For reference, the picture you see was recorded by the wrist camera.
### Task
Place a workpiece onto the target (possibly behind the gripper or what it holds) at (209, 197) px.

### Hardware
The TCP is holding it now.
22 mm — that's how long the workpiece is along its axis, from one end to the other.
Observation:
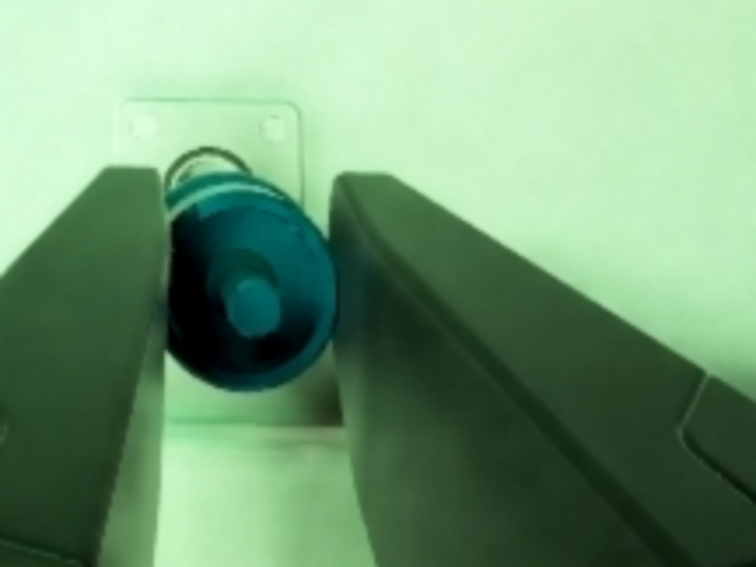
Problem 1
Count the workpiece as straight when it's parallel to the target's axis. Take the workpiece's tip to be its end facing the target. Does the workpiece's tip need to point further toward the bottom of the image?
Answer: Yes
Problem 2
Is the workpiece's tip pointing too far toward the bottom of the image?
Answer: No
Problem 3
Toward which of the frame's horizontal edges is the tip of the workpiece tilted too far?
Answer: Toward the top edge
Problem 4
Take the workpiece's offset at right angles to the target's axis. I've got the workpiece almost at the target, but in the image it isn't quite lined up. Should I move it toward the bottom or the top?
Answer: top
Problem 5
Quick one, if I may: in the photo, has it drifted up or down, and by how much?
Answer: Down, 5.0 mm
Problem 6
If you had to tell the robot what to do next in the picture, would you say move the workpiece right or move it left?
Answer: I'd say move it left.
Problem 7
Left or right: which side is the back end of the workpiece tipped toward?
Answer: Right
